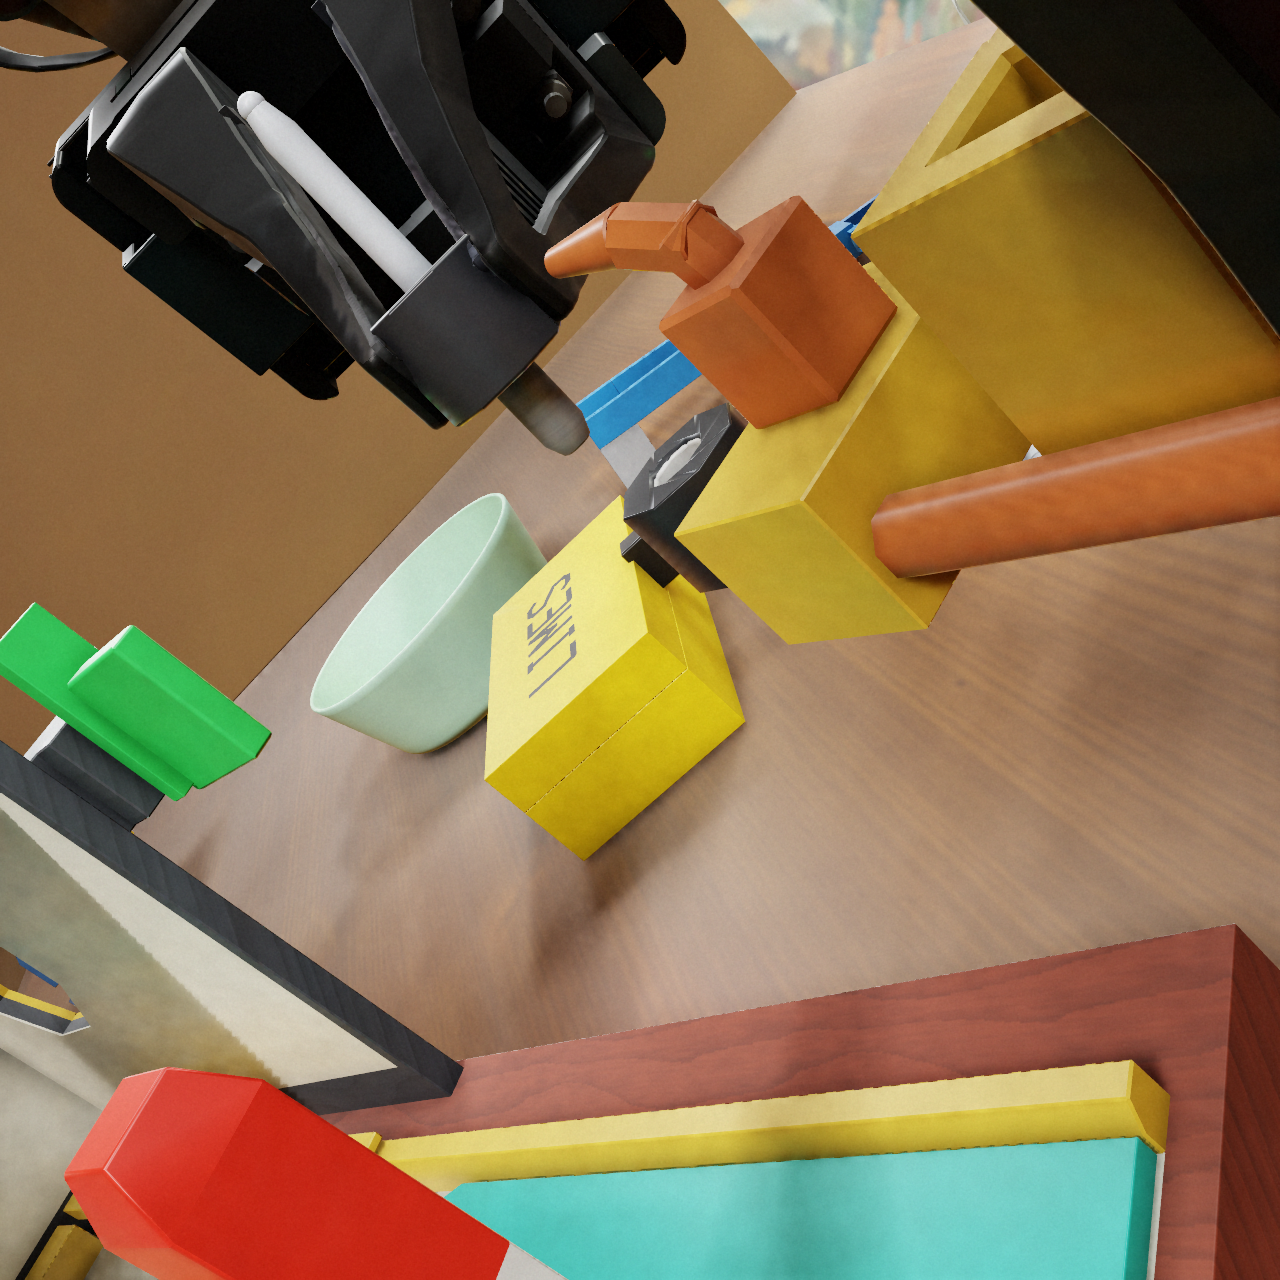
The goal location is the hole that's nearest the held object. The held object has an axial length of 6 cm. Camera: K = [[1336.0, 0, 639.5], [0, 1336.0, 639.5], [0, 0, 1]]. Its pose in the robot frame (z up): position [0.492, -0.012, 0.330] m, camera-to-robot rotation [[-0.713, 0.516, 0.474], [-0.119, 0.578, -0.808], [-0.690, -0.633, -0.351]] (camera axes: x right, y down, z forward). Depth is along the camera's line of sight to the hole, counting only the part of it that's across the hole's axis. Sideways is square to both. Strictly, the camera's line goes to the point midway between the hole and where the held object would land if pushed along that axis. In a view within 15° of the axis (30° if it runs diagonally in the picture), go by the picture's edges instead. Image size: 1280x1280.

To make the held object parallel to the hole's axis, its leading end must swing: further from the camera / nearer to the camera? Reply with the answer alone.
Further

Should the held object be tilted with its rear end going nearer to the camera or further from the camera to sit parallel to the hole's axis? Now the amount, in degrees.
4° nearer

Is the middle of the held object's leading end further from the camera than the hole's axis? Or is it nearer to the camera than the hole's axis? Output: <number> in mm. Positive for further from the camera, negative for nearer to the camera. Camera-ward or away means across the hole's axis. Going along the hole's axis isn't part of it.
4.0

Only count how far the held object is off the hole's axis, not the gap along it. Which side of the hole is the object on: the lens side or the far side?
the far side

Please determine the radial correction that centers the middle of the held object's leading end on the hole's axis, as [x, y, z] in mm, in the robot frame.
[-8.6, 0.5, 0.0]

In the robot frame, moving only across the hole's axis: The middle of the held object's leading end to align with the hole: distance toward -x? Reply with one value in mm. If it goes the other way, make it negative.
8.6

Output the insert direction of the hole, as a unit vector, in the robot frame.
[0.00, 0.00, -1.00]

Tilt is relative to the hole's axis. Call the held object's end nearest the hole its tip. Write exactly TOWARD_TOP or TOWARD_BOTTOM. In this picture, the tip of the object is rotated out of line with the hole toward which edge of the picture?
TOWARD_BOTTOM

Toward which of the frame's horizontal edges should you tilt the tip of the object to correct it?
Toward the top edge

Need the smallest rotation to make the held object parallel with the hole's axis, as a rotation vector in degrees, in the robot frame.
[-5, 0, 0]

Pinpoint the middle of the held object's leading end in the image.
[578, 444]

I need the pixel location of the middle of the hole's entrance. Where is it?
[674, 460]

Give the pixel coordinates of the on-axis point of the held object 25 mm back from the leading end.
[447, 308]

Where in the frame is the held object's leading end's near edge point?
[580, 447]

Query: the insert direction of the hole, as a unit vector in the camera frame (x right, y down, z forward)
[0.69, 0.63, 0.35]

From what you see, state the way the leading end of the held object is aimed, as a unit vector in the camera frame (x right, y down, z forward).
[0.68, 0.68, 0.29]

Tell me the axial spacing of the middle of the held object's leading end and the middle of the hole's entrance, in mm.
10.2
